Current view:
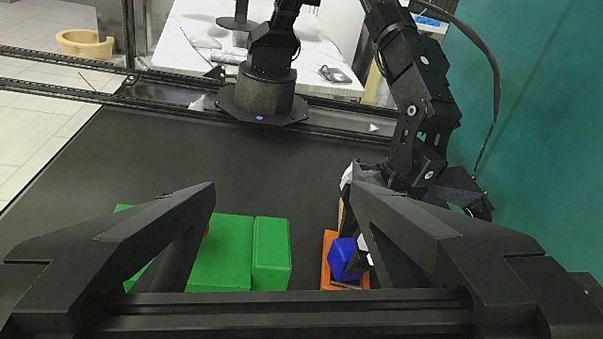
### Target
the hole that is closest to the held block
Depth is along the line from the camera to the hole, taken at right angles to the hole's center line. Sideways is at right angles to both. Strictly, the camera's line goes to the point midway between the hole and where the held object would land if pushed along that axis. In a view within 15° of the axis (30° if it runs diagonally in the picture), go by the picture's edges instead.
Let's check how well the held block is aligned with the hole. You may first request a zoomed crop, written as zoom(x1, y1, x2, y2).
zoom(280, 220, 380, 320)
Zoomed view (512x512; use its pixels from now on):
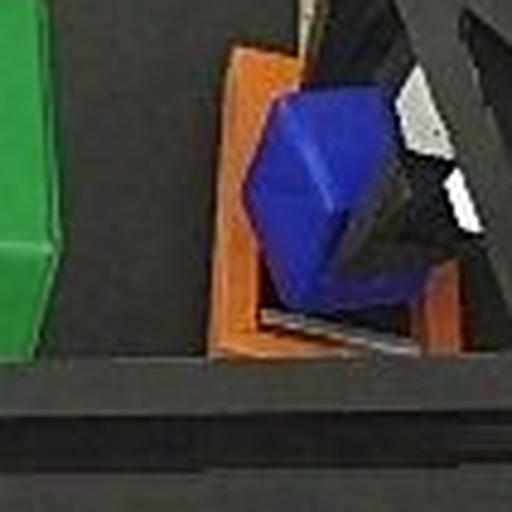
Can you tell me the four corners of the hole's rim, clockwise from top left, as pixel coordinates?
[262, 170], [420, 204], [429, 367], [256, 331]
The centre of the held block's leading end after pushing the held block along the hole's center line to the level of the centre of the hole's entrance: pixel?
[321, 263]
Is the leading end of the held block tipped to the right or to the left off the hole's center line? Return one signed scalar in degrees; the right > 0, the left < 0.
-1
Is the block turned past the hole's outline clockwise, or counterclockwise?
counterclockwise
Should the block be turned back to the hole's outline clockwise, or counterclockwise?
clockwise
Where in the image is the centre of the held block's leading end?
[326, 249]
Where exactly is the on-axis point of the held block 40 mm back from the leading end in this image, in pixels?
[369, 143]
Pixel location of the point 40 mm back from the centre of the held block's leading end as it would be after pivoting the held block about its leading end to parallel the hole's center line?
[366, 142]
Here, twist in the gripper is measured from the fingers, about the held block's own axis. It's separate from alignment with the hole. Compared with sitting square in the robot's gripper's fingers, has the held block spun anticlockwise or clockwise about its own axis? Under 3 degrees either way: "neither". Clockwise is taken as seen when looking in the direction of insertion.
Anticlockwise
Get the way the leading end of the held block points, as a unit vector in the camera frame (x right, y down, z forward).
[-0.21, 0.81, 0.55]
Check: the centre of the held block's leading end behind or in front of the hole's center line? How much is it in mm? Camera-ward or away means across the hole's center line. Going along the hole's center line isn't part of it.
In front, 2.4 mm
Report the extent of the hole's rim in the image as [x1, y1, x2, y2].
[256, 170, 429, 367]
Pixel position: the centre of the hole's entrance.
[342, 264]
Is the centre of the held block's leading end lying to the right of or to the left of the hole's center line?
Left
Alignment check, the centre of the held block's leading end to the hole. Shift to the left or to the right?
Right
